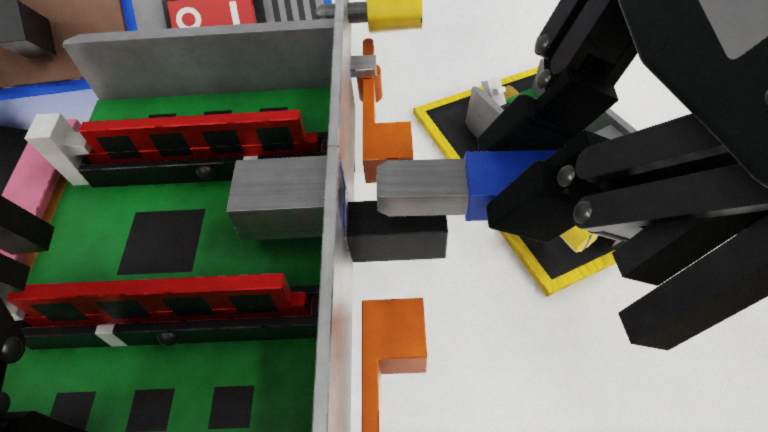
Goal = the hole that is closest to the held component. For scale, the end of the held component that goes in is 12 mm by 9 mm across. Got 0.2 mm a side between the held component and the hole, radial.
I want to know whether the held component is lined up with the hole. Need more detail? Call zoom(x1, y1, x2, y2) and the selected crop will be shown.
zoom(300, 80, 560, 340)
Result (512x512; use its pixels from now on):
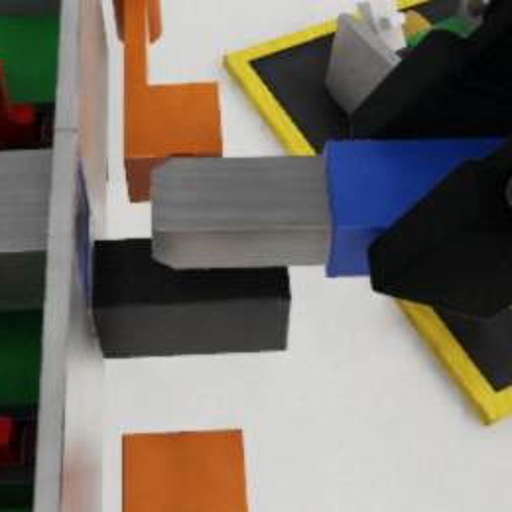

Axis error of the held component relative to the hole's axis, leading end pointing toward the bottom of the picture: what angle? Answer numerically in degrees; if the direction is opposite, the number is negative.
-1

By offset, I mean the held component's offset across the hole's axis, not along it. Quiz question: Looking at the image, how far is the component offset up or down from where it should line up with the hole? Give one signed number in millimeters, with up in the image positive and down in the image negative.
+1 mm

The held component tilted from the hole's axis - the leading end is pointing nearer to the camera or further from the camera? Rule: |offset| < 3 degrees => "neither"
neither

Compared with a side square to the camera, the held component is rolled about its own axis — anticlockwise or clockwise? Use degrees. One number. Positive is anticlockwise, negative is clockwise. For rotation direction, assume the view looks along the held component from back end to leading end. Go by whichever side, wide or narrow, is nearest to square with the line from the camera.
-35

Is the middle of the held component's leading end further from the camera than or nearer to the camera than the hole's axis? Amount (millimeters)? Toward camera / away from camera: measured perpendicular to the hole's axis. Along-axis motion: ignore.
Hard to tell from this view: somewhere between 9 mm nearer and 1 mm further. I'd look again from closer, or from another side.

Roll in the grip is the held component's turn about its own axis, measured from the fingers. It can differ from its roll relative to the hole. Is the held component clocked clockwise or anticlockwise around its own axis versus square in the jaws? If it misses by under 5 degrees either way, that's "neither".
neither

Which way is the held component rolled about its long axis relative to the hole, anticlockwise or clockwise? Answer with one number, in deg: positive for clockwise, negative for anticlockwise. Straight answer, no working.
-2
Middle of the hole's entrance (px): [83, 226]
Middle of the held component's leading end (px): [151, 214]
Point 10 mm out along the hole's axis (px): [157, 223]
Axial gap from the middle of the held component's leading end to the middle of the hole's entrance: 9 mm
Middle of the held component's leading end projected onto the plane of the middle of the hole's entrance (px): [81, 217]
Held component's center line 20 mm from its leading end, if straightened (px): [302, 207]
